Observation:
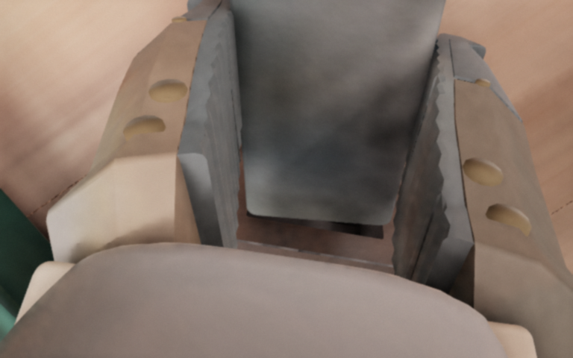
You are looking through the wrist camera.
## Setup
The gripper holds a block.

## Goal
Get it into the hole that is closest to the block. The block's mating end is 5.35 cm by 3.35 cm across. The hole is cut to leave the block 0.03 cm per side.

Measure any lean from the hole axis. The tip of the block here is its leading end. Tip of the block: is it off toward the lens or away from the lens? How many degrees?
Away from the lens, 7°
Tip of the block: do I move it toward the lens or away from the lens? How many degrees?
Toward the lens, 7°
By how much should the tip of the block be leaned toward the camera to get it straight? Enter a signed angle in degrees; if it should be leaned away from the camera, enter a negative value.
7°
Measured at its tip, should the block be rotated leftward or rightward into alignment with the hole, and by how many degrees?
Leftward, 8°
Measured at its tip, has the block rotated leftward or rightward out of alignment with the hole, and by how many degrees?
Rightward, 8°
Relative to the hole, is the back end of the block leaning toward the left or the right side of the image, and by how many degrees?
Toward the left side, 8 degrees
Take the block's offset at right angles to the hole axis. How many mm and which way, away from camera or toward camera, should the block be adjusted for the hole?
3 mm away from the camera.
